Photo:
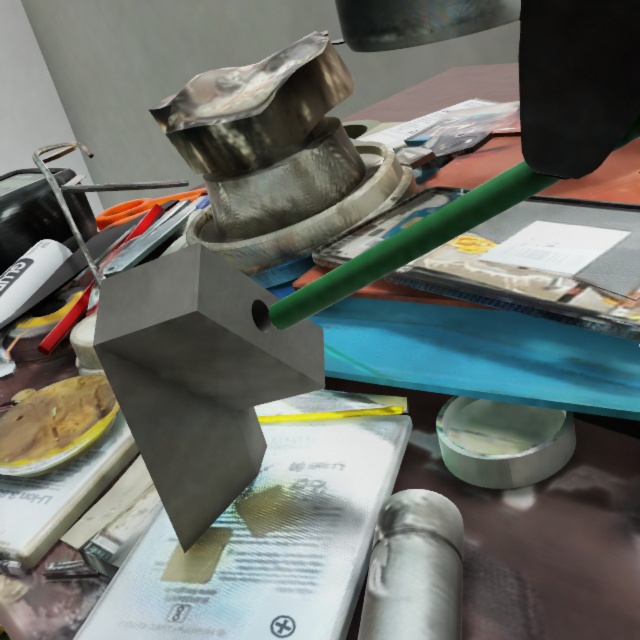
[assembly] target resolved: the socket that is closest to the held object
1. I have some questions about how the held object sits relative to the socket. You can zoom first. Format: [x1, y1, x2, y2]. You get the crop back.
[170, 200, 410, 440]
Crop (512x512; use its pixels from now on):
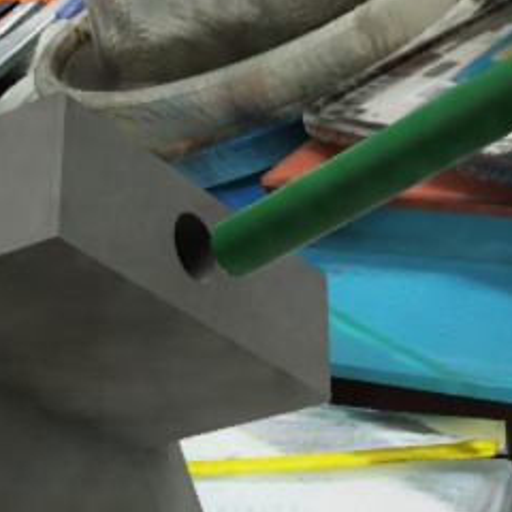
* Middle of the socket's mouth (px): (195, 247)
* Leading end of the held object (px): (228, 253)
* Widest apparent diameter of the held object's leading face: 61 px
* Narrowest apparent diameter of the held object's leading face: 33 px
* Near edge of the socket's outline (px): (176, 253)
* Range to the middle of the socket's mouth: 17.6 cm
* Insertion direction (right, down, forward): [-0.85, 0.26, 0.46]
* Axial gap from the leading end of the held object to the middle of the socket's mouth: 7.9 mm
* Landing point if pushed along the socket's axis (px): (167, 271)
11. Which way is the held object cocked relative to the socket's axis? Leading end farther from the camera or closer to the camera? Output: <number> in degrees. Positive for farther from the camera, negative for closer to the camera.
3
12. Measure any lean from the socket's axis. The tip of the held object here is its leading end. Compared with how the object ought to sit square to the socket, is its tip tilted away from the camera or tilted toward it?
Away from the camera
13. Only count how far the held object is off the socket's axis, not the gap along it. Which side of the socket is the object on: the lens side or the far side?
the lens side
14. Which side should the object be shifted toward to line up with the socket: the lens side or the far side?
the far side
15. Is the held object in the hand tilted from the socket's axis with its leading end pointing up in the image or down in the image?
Down
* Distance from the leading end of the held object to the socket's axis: 7.2 mm
